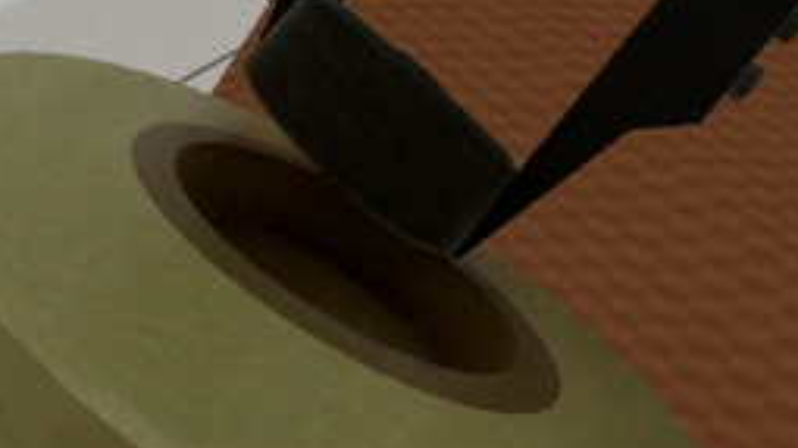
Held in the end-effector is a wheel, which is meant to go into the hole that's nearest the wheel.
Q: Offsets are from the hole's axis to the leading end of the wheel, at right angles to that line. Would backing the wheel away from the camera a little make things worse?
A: Yes

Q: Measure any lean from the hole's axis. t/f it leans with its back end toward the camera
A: false

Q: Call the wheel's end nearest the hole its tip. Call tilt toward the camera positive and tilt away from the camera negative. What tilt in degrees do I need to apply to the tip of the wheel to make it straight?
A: -2°

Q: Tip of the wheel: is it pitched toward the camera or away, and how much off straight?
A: Toward, 2°

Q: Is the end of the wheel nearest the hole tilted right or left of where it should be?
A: left

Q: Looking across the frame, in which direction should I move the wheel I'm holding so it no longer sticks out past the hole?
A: To the right.

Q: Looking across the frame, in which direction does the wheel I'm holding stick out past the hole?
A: To the left.
